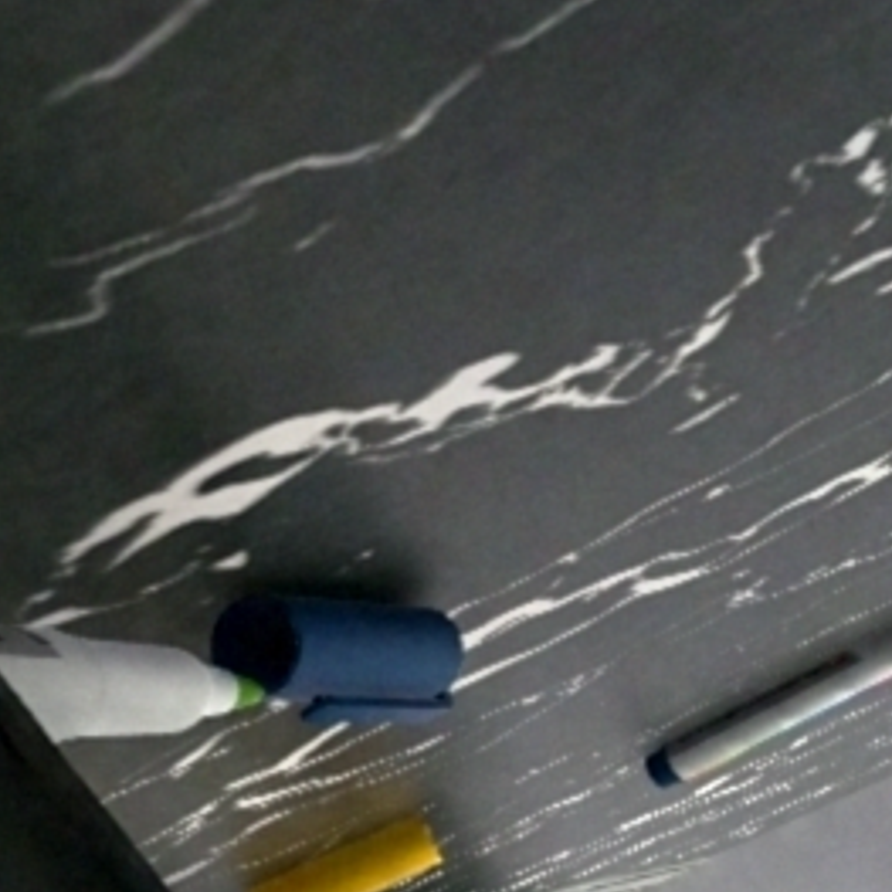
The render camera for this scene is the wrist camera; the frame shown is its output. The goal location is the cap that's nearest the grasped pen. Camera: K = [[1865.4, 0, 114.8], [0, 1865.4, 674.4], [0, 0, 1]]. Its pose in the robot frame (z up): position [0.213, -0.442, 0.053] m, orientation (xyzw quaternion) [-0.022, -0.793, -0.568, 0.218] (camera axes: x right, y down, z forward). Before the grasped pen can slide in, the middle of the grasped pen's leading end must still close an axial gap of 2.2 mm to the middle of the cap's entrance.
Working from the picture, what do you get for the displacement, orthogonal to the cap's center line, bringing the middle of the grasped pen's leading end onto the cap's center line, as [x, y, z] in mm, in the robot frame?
[-0.4, -0.4, -5.0]
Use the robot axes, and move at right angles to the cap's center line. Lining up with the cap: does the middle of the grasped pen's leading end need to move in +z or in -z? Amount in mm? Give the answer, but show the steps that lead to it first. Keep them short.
Move down in the image ≈ -4.7 mm, along [0.32, 0.37, 0.88]
Move away from the camera ≈ 2.0 mm, along [0.56, 0.67, -0.48]
z: -4.7 × 0.88 + 2.0 × -0.48 = -5.1 mm
So: 5.1 mm -z
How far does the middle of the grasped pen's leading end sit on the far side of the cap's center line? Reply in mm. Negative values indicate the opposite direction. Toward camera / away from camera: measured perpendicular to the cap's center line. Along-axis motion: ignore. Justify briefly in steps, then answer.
Leading end at (259, 692), cap at (255, 646)
Gap along the axis ≈ 2.2 mm
Pushed straight in, it lands at (270, 692)
Its miss has a component of 17.0 px towards the camera
Scale that way ≈ 8.58 px/mm
Offset = 17.0 / 8.58 = 2.0 mm
So: -2.0
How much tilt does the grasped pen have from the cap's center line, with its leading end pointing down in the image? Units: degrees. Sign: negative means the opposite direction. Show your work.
Leading end at (259, 692)
30 mm back along its center line: (91, 688)
If it were straight, that would be at (90, 689)
The difference has a component of 1.4 px up in the image
At about 11.45 px/mm, that's 1.4 / 11.45 = 0.1 mm
Its rear end leans asin(0.1 / 30) = 0° that way
So: 0
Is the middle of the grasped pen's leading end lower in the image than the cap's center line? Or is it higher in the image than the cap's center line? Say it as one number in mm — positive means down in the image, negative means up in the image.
4.7
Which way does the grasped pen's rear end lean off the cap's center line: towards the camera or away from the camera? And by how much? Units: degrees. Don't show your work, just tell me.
0 degrees
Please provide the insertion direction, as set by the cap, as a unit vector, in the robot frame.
[-0.76, 0.65, 0.00]
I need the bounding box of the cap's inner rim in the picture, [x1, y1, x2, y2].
[215, 601, 295, 691]
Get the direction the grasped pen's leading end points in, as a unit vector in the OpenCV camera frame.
[0.55, 0.02, 0.83]
